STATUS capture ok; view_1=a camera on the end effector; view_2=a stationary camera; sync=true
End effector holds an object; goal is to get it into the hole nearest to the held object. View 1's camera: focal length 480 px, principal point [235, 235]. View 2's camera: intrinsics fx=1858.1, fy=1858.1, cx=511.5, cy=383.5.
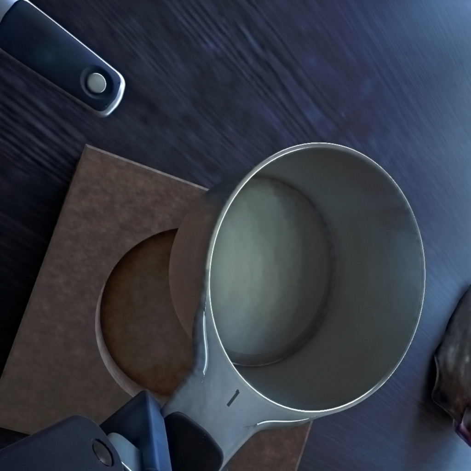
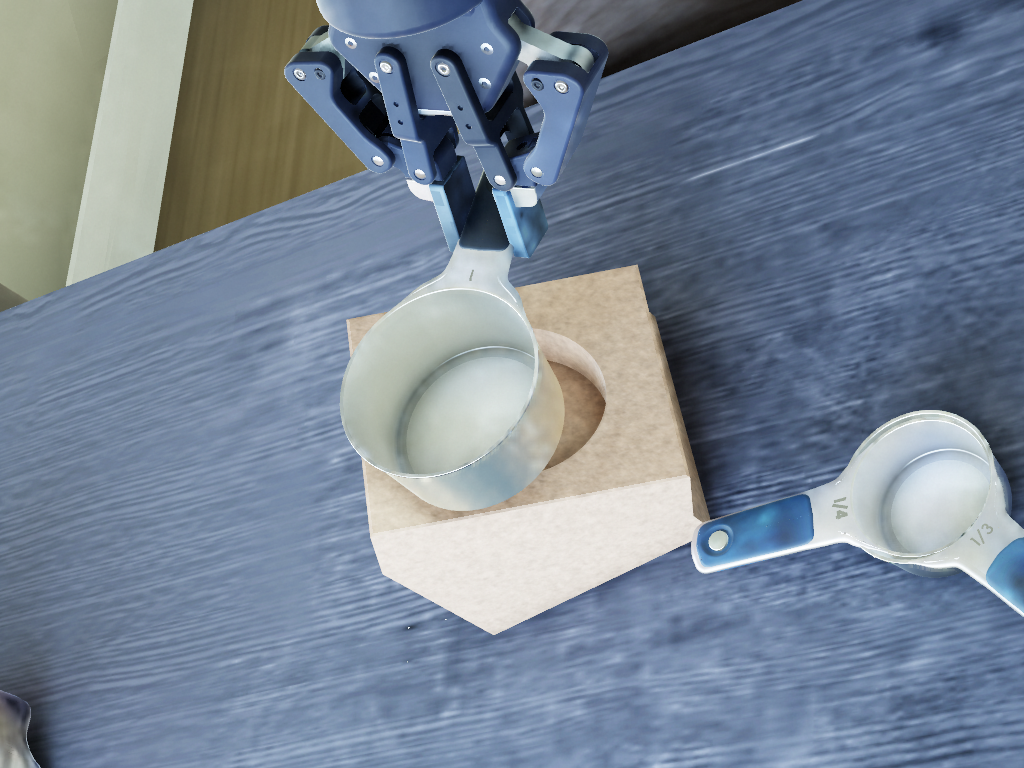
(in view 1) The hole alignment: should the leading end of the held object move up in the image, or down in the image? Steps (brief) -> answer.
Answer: Leading end at [259, 270], hole at [191, 320]
Gap along the axis ≈ 24.6 mm
Pushed straight in, it lands at [246, 266]
Its miss has a component of 52.5 px up in the image
Scale that way ≈ 2.22 px/mm
Offset = 52.5 / 2.22 = 23.6 mm
Answer: down
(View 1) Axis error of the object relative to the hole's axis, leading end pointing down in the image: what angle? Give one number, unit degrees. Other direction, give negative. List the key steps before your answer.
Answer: Leading end at [259, 270]
30 mm back along its center line: [302, 275]
If it were straight, that would be at [279, 277]
The difference has a component of 1.3 px up in the image
At about 2.88 px/mm, that's 1.3 / 2.88 = 0.5 mm
Its rear end leans asin(0.5 / 30) = 1° that way, so its leading end points down in the image
Answer: 1
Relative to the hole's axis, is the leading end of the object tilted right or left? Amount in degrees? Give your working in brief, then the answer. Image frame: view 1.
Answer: Leading end at [259, 270]
30 mm back along its center line: [302, 275]
If it were straight, that would be at [279, 277]
The difference has a component of 23.7 px right
At about 2.77 px/mm, that's 23.7 / 2.77 = 8.6 mm
Its rear end leans asin(8.6 / 30) = 17° that way, so its leading end points left
Answer: left, 17 degrees
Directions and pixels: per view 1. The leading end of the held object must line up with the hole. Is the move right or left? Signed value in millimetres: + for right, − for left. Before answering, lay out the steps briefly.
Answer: Leading end at [259, 270], hole at [191, 320]
Gap along the axis ≈ 24.6 mm
Pushed straight in, it lands at [246, 266]
Its miss has a component of 54.6 px right
Scale that way ≈ 2.19 px/mm
Offset = 54.6 / 2.19 = 24.9 mm
Answer: -24.9
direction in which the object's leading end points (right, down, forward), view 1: [-0.46, 0.01, 0.89]
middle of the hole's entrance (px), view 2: [513, 400]
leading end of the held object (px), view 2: [479, 427]
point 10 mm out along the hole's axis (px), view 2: [510, 386]
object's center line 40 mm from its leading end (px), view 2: [442, 384]
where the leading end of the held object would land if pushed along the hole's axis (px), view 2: [487, 461]
